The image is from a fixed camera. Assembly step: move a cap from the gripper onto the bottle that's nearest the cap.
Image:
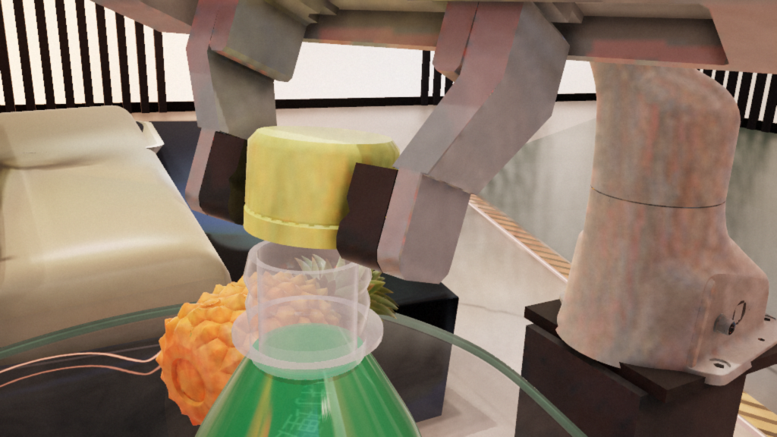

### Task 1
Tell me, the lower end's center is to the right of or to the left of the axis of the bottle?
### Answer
right

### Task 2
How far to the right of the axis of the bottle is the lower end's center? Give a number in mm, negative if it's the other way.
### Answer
2.4

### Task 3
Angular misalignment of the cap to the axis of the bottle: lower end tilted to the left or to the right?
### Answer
left

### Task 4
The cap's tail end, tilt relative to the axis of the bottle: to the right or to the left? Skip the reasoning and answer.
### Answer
right

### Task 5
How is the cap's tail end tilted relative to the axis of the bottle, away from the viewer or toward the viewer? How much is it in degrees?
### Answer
3 degrees away

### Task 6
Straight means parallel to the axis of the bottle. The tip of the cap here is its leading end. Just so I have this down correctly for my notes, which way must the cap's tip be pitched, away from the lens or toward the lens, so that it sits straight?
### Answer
Away

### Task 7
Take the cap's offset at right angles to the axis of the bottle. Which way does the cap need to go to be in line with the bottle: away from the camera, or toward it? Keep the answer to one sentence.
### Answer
It needs to go away from the camera.

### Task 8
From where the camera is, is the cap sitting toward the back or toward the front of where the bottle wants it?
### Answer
front
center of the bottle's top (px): (308, 252)
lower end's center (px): (320, 227)
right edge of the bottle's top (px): (368, 252)
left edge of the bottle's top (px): (246, 252)
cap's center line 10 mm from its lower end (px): (322, 179)
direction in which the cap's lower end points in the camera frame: [-0.08, 0.97, 0.23]
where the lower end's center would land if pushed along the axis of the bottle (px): (320, 255)
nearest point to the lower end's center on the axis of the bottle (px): (308, 224)
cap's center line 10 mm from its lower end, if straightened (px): (320, 180)
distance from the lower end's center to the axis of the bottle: 3.1 mm
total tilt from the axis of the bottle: 4 degrees
